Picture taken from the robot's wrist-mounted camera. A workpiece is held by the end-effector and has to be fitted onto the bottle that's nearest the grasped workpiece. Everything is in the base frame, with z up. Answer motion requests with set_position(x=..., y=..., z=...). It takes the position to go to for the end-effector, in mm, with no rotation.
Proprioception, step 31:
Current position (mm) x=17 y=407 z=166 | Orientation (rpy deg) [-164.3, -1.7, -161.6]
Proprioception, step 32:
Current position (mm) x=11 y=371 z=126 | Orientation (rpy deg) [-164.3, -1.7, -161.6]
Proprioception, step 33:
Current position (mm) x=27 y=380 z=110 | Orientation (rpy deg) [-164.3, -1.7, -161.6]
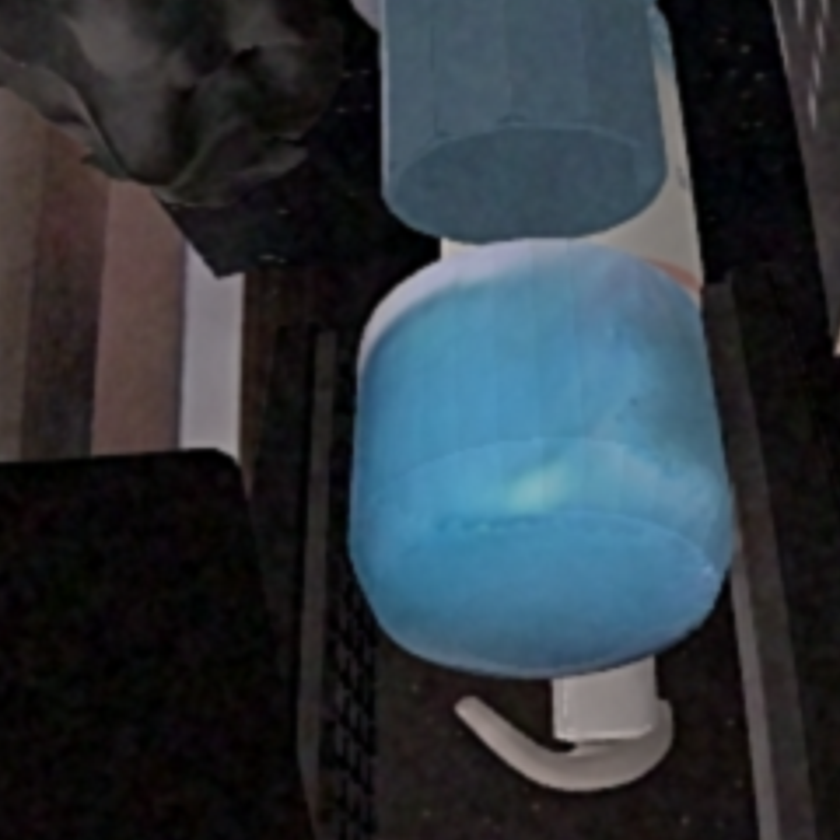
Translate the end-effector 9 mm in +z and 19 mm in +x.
set_position(x=46, y=380, z=119)
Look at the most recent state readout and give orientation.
[-164.3, -1.7, -161.6]
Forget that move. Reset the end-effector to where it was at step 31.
set_position(x=17, y=407, z=166)
